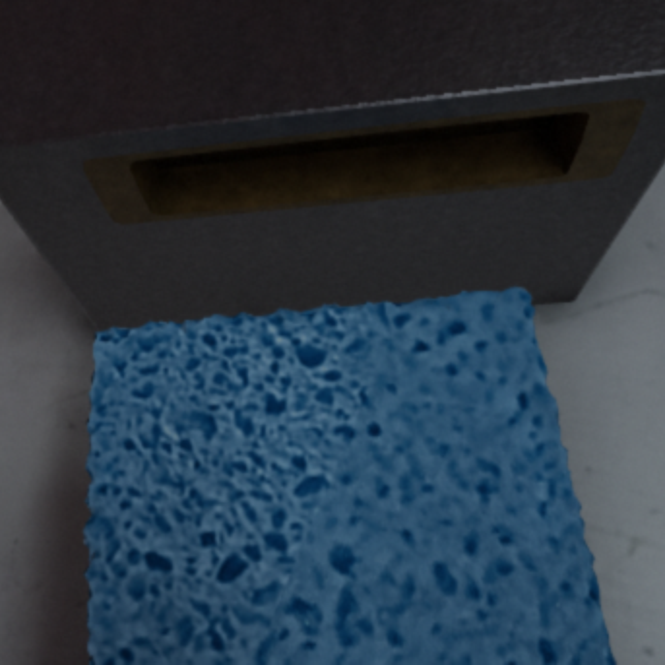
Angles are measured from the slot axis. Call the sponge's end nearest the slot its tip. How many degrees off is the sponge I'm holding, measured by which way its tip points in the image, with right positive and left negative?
-2°
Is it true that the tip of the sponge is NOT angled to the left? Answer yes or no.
no
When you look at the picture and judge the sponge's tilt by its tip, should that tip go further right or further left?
The tip should go further right.
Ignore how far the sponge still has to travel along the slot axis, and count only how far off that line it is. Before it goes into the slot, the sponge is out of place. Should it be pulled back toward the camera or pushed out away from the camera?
Pulled back
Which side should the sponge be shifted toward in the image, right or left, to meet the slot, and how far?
Right, 10.8 mm
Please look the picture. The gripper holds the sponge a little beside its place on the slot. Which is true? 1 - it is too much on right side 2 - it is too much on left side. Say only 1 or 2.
2
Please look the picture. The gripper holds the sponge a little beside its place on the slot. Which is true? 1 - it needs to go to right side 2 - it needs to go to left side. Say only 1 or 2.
1
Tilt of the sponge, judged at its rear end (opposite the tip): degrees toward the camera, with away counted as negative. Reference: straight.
-4°
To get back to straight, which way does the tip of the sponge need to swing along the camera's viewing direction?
Away from the camera
